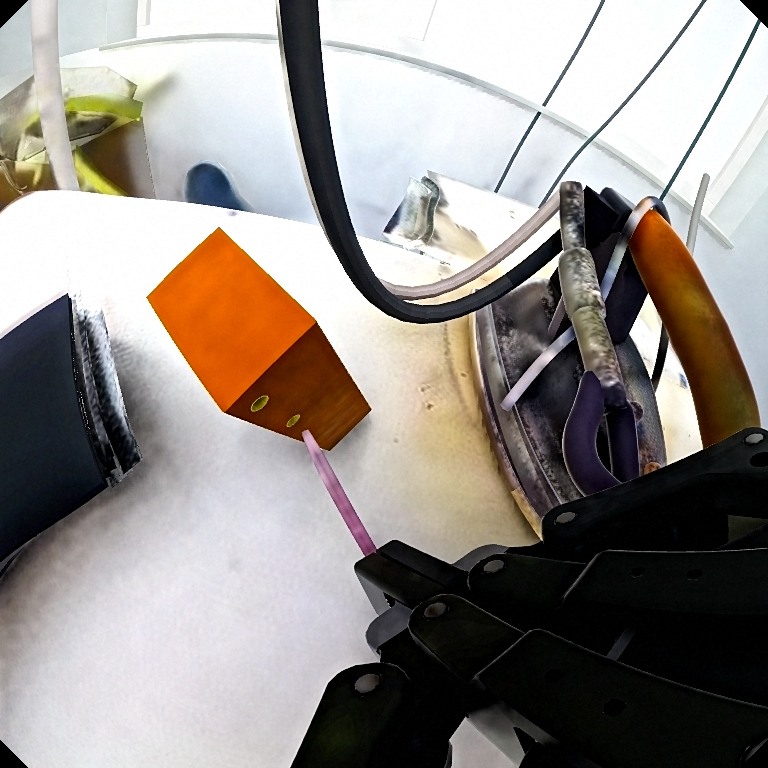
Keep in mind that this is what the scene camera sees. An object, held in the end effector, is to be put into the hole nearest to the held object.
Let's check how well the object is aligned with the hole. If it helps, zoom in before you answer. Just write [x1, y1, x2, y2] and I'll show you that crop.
[260, 380, 390, 510]
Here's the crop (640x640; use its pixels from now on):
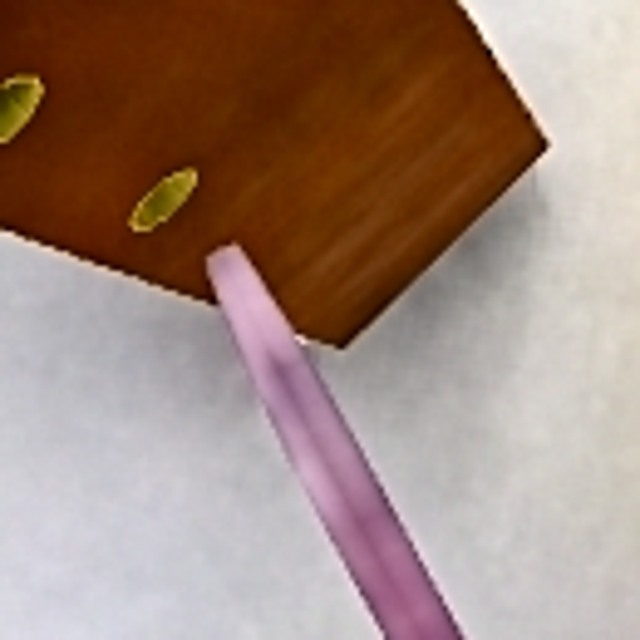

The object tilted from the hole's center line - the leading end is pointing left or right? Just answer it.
Right

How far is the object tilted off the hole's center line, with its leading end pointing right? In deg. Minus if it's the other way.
15

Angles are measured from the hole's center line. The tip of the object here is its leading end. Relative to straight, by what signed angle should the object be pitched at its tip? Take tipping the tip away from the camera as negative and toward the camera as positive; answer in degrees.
-6°

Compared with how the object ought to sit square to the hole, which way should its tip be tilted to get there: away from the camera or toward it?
Away from the camera

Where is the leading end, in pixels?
(220, 253)

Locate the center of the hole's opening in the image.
(164, 200)

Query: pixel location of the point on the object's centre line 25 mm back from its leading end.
(408, 610)

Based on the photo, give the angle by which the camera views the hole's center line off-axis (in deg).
70 deg

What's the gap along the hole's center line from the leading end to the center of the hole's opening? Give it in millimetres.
5.0 mm

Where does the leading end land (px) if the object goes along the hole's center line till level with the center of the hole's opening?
(170, 197)
